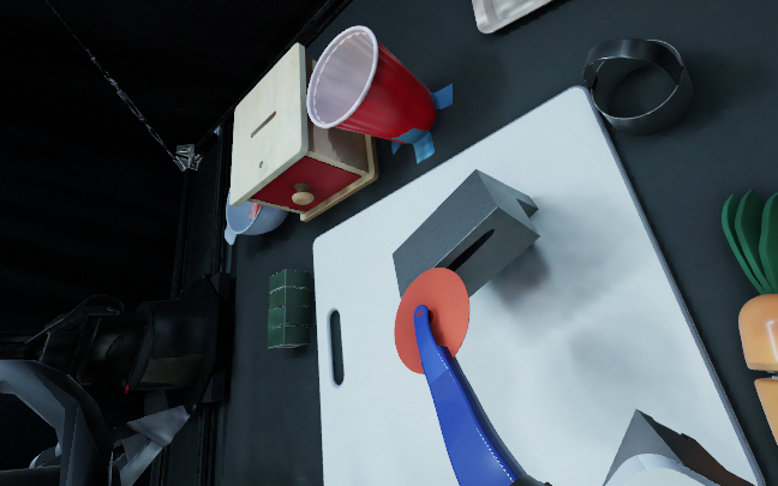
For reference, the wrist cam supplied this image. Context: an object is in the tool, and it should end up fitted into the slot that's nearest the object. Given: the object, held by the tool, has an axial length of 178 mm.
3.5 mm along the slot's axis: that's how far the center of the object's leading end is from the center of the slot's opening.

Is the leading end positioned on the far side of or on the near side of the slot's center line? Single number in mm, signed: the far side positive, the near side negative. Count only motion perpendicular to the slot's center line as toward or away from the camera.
+3.6
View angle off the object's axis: 46.9 degrees
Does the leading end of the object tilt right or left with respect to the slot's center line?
Left
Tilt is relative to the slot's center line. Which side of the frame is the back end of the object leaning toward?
Right
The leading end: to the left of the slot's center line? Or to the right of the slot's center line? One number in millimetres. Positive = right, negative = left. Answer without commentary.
-33.5
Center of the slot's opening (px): (459, 261)
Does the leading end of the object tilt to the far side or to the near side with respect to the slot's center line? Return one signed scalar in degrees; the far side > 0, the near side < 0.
+0.7
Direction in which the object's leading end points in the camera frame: [-0.34, -0.49, 0.80]
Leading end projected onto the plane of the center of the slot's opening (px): (410, 279)
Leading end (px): (411, 283)
